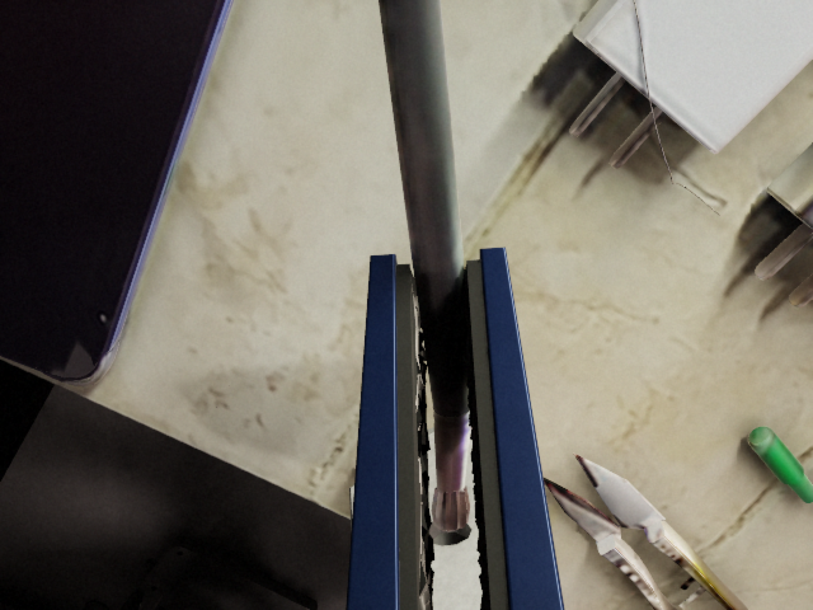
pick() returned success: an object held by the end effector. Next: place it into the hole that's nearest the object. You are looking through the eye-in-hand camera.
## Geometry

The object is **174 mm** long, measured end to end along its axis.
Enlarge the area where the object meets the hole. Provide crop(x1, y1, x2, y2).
crop(390, 420, 580, 610)
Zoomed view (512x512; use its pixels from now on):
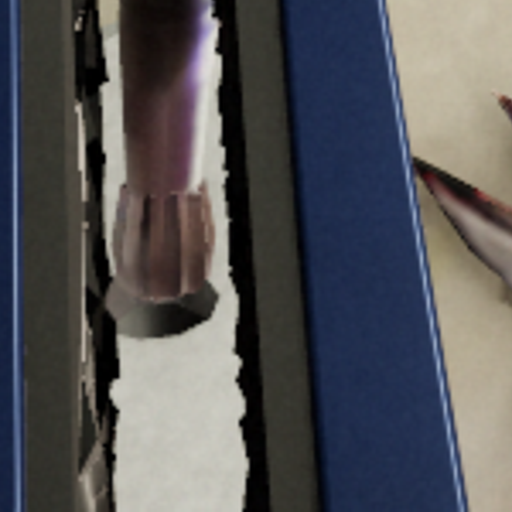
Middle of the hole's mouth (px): (153, 298)
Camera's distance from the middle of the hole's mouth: 19.3 cm
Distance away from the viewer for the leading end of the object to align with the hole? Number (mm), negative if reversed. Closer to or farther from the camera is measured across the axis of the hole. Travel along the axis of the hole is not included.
6
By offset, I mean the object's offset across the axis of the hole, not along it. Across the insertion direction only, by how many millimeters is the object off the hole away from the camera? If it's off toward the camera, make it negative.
-6 mm
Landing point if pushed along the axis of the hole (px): (173, 361)
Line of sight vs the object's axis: 28 degrees
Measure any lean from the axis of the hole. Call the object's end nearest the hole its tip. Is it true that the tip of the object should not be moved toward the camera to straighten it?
Yes
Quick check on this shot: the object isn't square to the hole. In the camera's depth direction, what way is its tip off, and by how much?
Toward the camera, 10°
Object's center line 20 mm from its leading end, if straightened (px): (154, 204)
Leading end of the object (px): (164, 291)
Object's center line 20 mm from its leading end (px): (156, 158)
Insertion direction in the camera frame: [0.09, 0.56, 0.82]
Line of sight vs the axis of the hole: 18 degrees
